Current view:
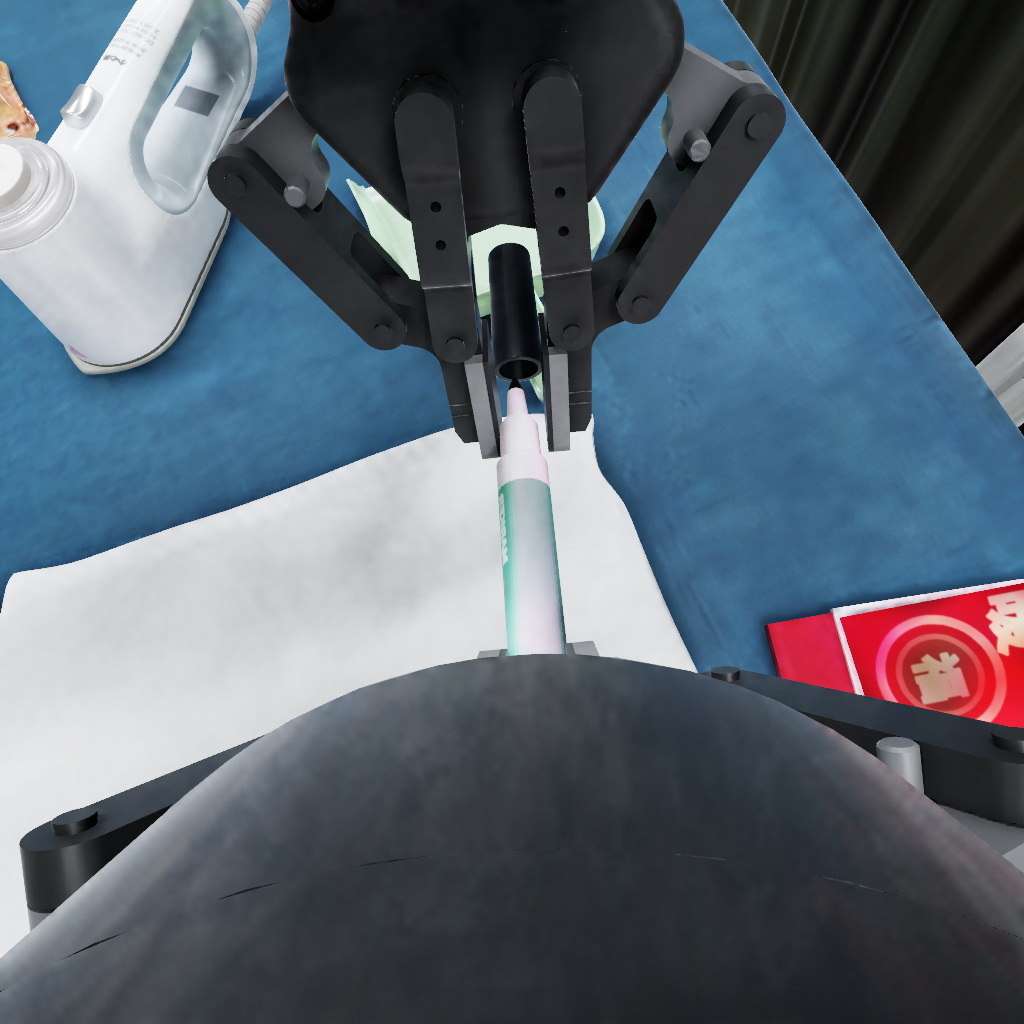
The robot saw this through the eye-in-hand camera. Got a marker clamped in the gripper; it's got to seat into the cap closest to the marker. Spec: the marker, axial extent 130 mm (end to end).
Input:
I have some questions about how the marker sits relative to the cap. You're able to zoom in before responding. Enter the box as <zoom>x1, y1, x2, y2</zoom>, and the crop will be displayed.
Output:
<zoom>440, 310, 590, 460</zoom>
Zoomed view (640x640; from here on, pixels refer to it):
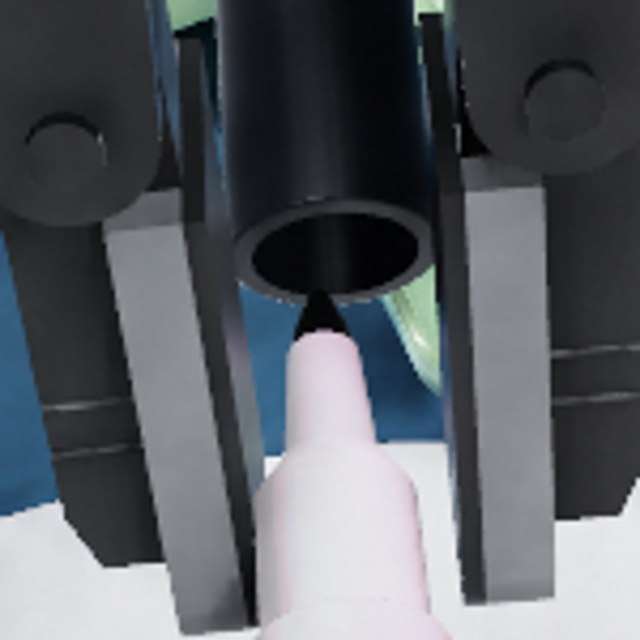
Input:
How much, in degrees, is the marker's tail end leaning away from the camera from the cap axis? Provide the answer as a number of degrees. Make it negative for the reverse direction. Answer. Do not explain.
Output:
-15
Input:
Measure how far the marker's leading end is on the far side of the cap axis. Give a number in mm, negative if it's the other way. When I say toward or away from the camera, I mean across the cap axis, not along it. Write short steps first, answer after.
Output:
Leading end at (318, 295), cap at (335, 255)
Gap along the axis ≈ 3.0 mm
Pushed straight in, it lands at (315, 259)
Its miss has a component of 2.8 px farther from the camera
Scale that way ≈ 6.66 px/mm
Offset = 2.8 / 6.66 = 0.4 mm
Answer: 0.4
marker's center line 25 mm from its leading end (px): (340, 559)
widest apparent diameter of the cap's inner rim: 168 px
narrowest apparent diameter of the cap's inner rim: 82 px
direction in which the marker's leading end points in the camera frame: [-0.06, -0.83, 0.55]
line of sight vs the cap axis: 61 degrees
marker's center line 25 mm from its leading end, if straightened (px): (344, 607)
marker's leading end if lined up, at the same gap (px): (338, 291)
